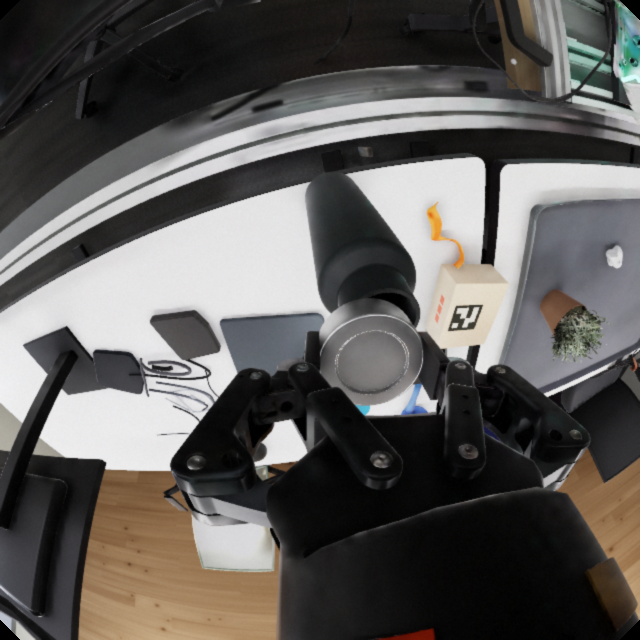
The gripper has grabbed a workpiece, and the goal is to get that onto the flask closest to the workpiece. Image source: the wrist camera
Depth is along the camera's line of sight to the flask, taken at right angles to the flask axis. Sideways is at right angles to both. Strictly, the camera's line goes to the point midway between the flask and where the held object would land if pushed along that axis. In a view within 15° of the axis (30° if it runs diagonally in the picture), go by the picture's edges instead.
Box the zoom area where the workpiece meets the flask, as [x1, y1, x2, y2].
[250, 220, 490, 460]
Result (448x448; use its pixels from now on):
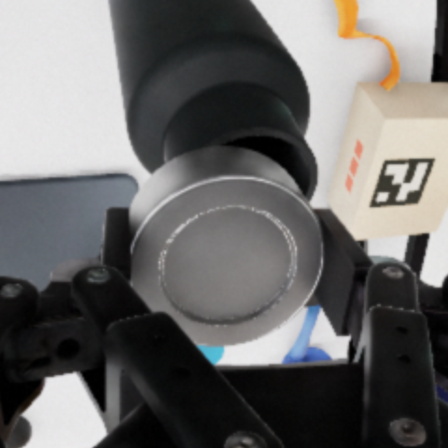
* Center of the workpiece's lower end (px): (217, 232)
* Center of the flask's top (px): (248, 190)
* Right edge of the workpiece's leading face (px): (303, 201)
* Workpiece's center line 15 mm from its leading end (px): (225, 257)
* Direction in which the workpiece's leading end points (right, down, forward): [-0.01, -0.40, 0.92]
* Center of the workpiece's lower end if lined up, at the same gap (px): (258, 218)
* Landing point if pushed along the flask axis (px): (209, 203)

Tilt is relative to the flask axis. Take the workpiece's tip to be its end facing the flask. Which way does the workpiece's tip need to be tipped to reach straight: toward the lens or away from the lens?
Toward the lens, by 16°.

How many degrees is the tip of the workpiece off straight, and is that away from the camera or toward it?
16°, away from the camera
